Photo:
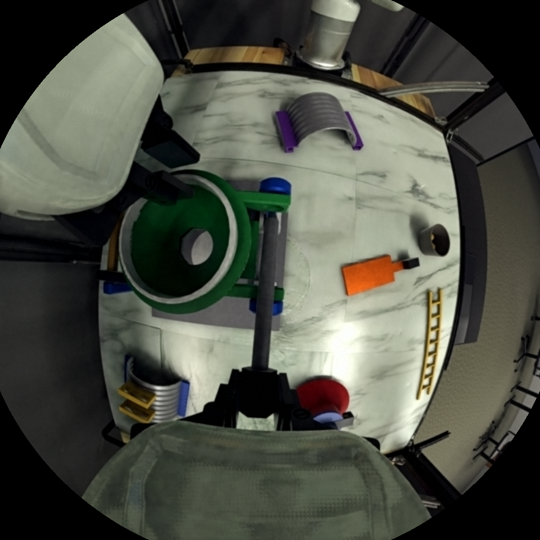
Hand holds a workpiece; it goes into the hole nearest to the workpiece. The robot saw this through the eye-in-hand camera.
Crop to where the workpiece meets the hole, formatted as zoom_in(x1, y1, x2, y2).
zoom_in(240, 160, 340, 260)
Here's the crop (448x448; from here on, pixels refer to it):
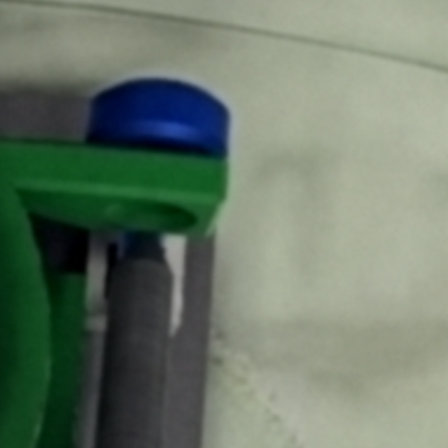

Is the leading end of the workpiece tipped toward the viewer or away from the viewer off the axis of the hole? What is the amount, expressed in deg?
away, 17 degrees

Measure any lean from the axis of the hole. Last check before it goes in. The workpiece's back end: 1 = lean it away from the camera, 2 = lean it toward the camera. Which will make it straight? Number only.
1
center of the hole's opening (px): (151, 216)
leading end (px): (146, 235)
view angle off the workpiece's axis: 56 degrees
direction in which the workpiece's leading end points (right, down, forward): [0.08, -0.95, 0.31]
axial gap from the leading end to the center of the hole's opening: 3.5 mm
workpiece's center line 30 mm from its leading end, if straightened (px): (133, 388)
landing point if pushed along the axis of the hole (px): (147, 218)
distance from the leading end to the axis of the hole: 2.0 mm
